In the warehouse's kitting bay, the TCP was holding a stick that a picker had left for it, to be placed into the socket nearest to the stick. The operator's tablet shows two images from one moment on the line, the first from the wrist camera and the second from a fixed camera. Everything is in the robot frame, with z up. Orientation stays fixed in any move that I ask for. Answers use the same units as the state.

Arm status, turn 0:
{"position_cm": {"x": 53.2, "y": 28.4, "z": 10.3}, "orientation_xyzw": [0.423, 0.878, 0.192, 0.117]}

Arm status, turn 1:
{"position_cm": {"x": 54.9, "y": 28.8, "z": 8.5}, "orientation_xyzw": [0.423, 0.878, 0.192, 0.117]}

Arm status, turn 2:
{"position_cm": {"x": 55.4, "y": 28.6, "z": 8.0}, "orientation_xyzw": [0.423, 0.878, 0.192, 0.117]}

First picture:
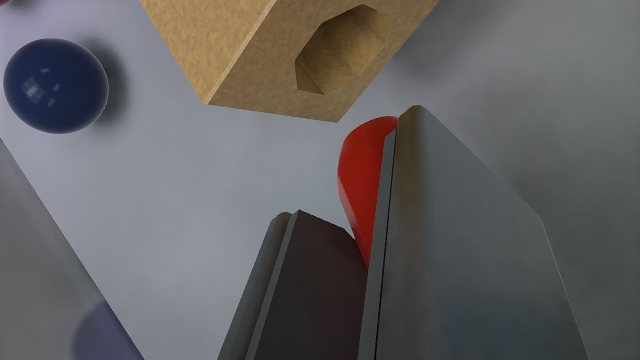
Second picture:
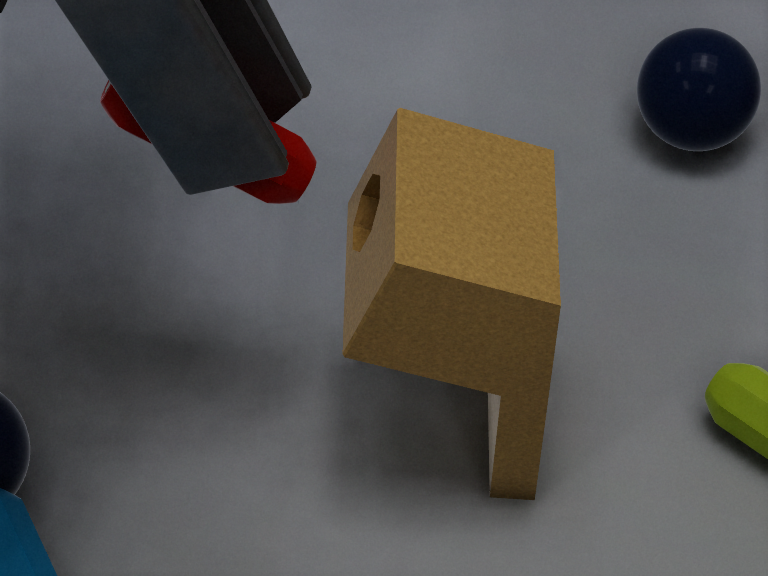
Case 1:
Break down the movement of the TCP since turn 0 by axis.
{"x": 2.2, "y": 0.2, "z": -2.3}
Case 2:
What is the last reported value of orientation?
[0.423, 0.878, 0.192, 0.117]
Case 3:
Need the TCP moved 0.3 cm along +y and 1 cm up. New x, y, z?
{"x": 55.4, "y": 28.9, "z": 9.0}
